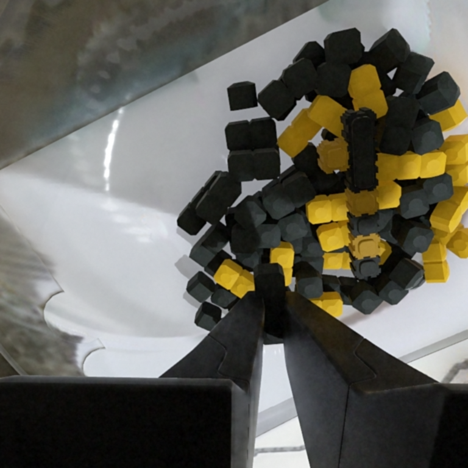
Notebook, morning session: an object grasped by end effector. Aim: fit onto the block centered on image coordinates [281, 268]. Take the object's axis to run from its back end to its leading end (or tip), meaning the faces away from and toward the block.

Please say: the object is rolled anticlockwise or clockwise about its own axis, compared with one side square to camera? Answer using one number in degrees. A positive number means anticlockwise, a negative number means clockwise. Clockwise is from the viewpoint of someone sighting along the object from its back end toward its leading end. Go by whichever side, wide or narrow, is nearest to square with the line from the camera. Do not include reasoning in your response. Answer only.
-3
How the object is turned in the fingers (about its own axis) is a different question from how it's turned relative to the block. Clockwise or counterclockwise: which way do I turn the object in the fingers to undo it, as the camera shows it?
clockwise
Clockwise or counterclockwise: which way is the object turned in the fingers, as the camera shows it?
counterclockwise
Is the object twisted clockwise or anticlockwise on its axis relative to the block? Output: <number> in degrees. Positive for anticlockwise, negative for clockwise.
8
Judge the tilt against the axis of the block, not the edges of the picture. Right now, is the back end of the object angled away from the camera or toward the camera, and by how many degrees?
Toward the camera, 3 degrees
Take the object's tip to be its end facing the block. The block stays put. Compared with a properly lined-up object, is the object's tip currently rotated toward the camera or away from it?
The tip is rotated 3° away from the camera.
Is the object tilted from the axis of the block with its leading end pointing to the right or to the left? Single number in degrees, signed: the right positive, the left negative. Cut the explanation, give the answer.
-1
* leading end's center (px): (270, 298)
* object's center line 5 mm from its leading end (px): (271, 307)
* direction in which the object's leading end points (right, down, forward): [0.02, -0.35, 0.94]
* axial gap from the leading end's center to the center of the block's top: 17 mm
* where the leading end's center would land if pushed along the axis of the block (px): (267, 270)
